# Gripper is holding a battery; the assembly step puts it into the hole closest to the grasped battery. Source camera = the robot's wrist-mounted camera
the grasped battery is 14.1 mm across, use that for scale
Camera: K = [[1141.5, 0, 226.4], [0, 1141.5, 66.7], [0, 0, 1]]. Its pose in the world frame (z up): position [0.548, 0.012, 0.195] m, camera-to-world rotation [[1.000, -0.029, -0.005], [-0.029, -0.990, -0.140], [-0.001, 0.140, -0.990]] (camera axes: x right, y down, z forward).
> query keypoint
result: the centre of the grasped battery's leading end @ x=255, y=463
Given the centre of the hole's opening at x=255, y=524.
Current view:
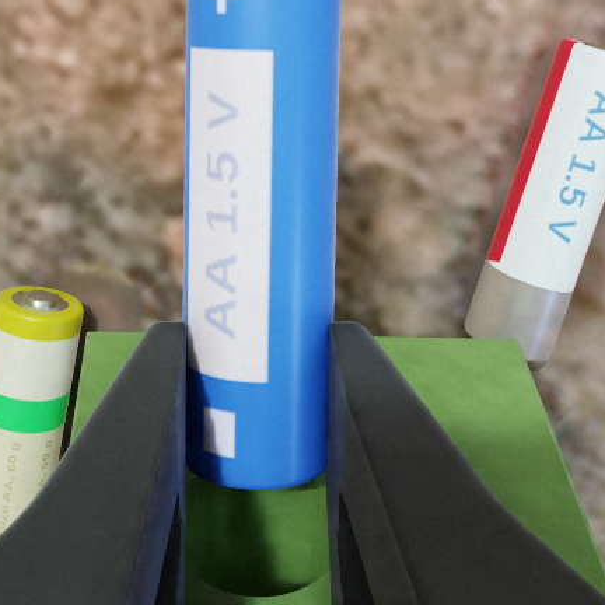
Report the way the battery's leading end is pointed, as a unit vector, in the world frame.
[-0.04, -1.00, 0.07]

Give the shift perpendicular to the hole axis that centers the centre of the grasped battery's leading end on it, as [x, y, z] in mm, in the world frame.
[0.4, 0.0, -0.1]

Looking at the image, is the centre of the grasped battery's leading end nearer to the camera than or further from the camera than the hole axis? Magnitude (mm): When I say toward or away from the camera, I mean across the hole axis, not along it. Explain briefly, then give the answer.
Leading end at x=255, y=463, hole at x=255, y=524
Gap along the axis ≈ 7.8 mm
Pushed straight in, it lands at x=252, y=524
Its miss has a component of 0.9 px nearer to the camera
Scale that way ≈ 8.02 px/mm
Offset = 0.9 / 8.02 = 0.1 mm
Answer: Nearer, 0.1 mm

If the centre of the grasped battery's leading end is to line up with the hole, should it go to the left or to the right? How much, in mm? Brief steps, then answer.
Leading end at x=255, y=463, hole at x=255, y=524
Gap along the axis ≈ 7.8 mm
Pushed straight in, it lands at x=252, y=524
Its miss has a component of 3.9 px to the left
Scale that way ≈ 10.29 px/mm
Offset = 3.9 / 10.29 = 0.4 mm
Answer: Right, 0.4 mm

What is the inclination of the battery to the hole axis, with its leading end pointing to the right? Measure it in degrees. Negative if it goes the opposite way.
2

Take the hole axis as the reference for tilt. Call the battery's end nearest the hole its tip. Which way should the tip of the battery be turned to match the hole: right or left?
Left

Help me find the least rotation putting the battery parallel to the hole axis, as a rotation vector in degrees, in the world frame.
[20, -1, -1]

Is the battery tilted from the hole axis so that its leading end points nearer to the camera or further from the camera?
Nearer

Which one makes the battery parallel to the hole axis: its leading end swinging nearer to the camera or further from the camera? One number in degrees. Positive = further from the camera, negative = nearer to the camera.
20
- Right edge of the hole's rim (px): x=343, y=530
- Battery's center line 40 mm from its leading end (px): x=262, y=40
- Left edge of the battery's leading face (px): x=181, y=460
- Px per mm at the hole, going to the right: 10.3
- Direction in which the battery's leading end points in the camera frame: [-0.01, 1.00, 0.07]
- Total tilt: 21°
